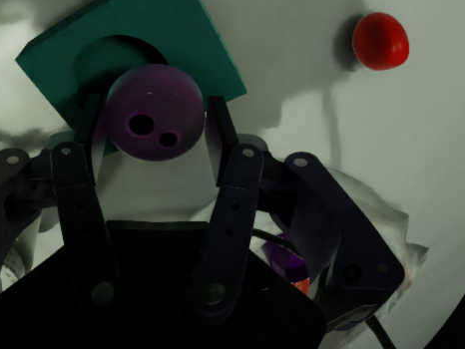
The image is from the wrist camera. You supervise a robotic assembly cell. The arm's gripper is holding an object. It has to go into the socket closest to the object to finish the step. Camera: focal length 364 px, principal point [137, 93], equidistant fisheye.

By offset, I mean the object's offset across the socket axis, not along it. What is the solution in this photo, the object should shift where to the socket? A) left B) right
A

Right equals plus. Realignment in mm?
-17.3 mm

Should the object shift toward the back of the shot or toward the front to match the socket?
Toward the front

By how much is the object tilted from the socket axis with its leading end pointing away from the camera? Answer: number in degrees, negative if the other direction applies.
1
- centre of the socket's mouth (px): [119, 84]
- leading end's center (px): [154, 106]
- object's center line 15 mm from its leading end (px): [153, 125]
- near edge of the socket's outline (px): [124, 35]
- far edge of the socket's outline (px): [116, 126]
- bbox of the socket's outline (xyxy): [69, 34, 173, 126]
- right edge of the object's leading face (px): [202, 111]
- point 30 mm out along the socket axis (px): [112, 121]
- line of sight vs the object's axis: 33°
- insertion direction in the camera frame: [0.06, -0.53, 0.84]
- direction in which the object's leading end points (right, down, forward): [0.05, -0.52, 0.85]
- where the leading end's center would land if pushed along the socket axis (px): [154, 95]
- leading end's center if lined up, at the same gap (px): [117, 94]
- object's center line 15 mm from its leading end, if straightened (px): [153, 126]
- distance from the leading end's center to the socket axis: 17.9 mm
